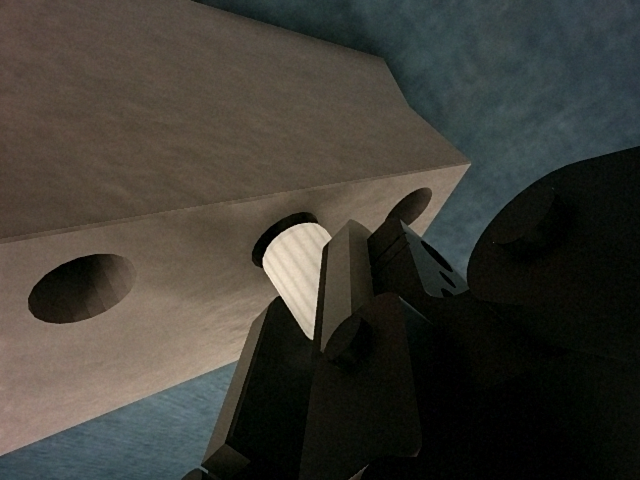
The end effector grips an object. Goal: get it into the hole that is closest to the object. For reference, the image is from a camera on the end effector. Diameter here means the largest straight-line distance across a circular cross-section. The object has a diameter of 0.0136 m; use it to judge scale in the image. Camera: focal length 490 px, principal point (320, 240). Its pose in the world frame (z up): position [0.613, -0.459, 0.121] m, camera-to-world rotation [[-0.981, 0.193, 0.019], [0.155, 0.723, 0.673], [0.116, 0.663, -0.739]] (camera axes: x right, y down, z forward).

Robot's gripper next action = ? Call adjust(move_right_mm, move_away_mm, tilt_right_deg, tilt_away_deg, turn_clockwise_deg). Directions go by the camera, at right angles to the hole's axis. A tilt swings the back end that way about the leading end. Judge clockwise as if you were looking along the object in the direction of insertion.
adjust(-0.4, -1.6, 2, 1, 0)
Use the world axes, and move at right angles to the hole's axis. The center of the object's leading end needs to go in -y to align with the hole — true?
Yes
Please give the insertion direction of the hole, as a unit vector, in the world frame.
[0.42, -0.28, -0.86]
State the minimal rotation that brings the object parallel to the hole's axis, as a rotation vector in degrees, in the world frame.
[0, -2, 1]
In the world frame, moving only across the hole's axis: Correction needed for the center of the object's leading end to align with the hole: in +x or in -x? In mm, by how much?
+x, 0.6 mm
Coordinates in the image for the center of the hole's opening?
(285, 241)
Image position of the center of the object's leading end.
(291, 244)
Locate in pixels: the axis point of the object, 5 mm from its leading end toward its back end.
(304, 263)
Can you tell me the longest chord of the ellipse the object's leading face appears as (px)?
71 px
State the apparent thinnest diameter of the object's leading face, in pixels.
35 px
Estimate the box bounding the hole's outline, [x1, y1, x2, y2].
[251, 212, 318, 268]
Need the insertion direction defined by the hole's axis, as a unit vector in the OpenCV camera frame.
[-0.56, -0.69, 0.46]
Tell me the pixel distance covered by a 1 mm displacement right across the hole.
5.3
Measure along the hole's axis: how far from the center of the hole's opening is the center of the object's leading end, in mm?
0.4 mm
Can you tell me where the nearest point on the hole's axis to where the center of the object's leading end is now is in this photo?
(287, 242)
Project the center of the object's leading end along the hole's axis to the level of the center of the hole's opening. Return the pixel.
(290, 243)
